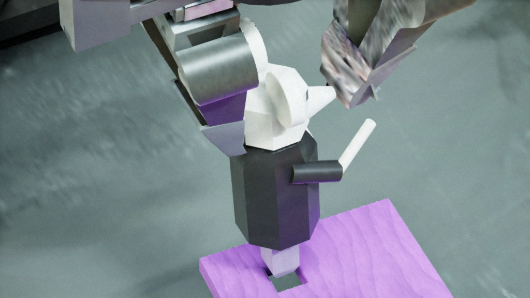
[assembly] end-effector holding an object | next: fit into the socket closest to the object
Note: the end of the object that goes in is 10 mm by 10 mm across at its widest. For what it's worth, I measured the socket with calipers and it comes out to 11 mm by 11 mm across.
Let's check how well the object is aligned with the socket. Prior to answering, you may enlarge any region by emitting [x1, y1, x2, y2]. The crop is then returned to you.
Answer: [220, 168, 350, 298]
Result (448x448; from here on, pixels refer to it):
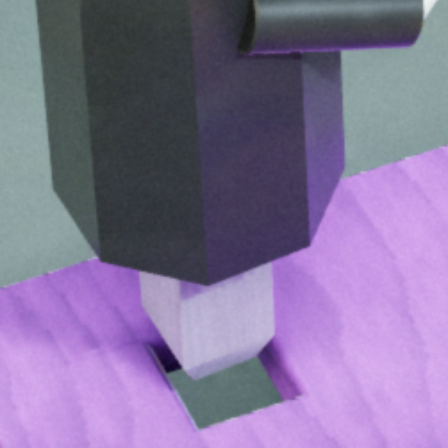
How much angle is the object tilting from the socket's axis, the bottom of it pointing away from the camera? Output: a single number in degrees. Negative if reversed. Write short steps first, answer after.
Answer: If it were straight, the object would be seen about 39° from end-on
It's seen about 42° from end-on
Its top leans 42 - 39 = 3° away from the camera, so its bottom points towards the camera
So: -3
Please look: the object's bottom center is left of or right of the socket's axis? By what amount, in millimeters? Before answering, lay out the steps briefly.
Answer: Bottom at [210, 345], socket at [227, 366]
Gap along the axis ≈ 1.7 mm
Pushed straight in, it lands at [209, 356]
Its miss has a component of 18.6 px left
Scale that way ≈ 10.11 px/mm
Offset = 18.6 / 10.11 = 1.8 mm
So: left, 1.8 mm
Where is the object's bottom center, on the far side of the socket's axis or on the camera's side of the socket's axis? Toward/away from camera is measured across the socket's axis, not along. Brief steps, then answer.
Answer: Bottom at [210, 345], socket at [227, 366]
Gap along the axis ≈ 1.7 mm
Pushed straight in, it lands at [209, 356]
Its miss has a component of 8.7 px away from the camera
Scale that way ≈ 7.85 px/mm
Offset = 8.7 / 7.85 = 1.1 mm
So: far side
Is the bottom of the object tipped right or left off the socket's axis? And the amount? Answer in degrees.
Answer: right, 5°
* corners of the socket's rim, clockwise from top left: [149, 341], [256, 307], [305, 391], [197, 427]
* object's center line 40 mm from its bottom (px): [191, 63]
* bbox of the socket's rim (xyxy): [149, 307, 305, 427]
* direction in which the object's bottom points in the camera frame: [0.05, 0.71, 0.70]
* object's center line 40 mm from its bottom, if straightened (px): [227, 75]
